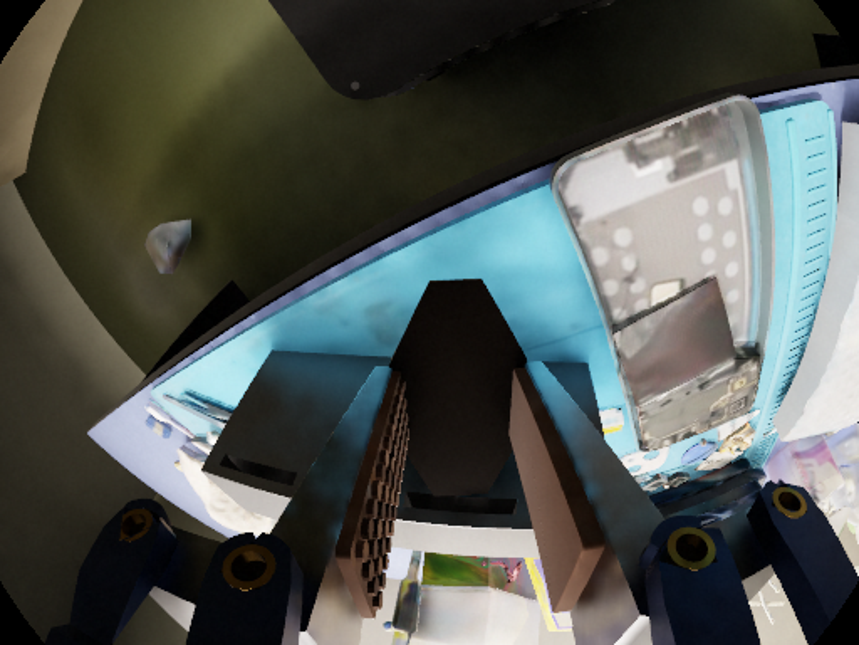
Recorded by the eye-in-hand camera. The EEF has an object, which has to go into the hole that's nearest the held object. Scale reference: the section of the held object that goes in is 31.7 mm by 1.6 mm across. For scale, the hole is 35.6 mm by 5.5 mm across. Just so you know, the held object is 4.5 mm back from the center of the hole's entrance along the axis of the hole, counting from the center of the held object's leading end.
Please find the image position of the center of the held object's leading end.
(460, 493)

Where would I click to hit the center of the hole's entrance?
(460, 504)

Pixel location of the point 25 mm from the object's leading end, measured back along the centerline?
(459, 427)

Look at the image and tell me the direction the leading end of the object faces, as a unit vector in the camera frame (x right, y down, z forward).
[0.05, 0.96, 0.28]

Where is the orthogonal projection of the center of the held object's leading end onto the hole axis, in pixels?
(460, 499)

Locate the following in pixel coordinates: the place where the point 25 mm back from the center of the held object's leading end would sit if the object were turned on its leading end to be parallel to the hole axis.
(458, 453)

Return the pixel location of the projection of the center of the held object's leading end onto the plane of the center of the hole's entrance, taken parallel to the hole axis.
(460, 499)

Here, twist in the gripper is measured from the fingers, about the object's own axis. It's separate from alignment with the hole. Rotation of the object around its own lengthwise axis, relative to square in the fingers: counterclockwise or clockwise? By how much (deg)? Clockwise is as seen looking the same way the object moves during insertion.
1° counterclockwise

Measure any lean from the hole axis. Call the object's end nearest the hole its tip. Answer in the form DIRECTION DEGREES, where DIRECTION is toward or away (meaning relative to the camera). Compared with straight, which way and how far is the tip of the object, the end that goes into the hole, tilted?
toward 22

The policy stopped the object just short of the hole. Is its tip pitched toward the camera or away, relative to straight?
Its tip is pitched toward the camera.

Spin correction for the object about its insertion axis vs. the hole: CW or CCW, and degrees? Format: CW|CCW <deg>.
CW 9

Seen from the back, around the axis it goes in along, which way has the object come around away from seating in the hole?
Counterclockwise
